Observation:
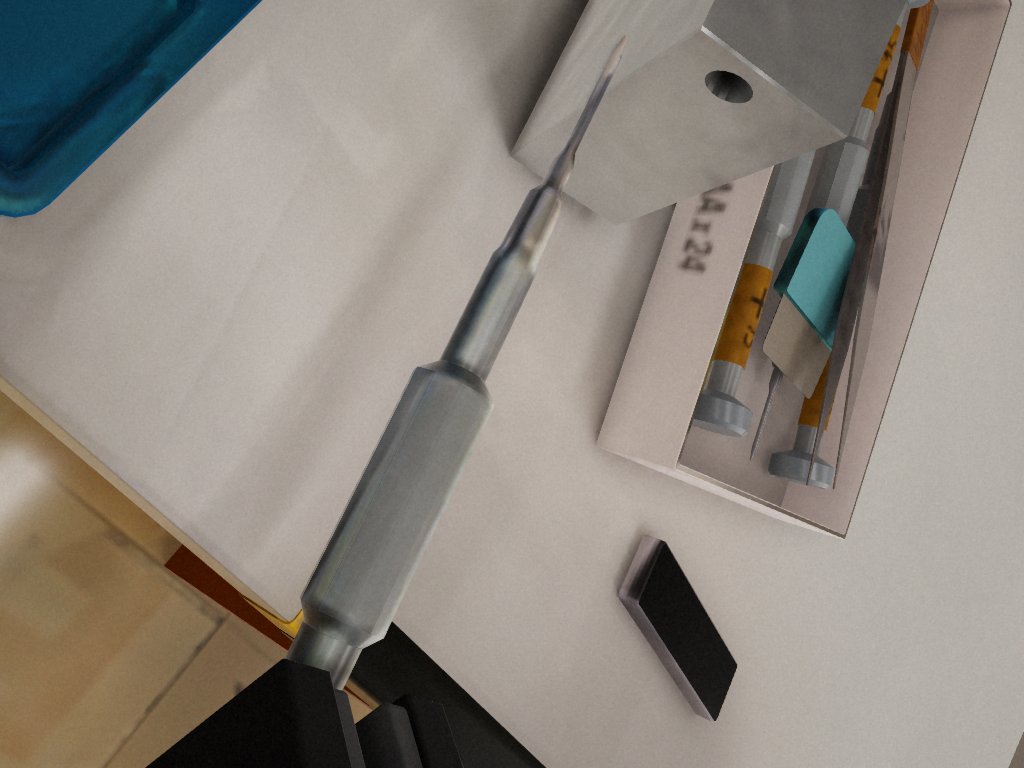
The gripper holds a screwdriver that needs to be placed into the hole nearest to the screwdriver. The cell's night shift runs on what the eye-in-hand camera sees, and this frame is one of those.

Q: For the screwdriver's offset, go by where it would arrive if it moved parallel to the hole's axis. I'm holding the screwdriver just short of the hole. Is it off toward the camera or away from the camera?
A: It's off toward the camera.

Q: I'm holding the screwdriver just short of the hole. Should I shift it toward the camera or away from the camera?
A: I should shift it away from the camera.

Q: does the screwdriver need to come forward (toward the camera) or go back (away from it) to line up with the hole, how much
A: back, 2.5 mm

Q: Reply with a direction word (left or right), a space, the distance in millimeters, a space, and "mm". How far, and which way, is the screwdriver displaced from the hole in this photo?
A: left 16.0 mm
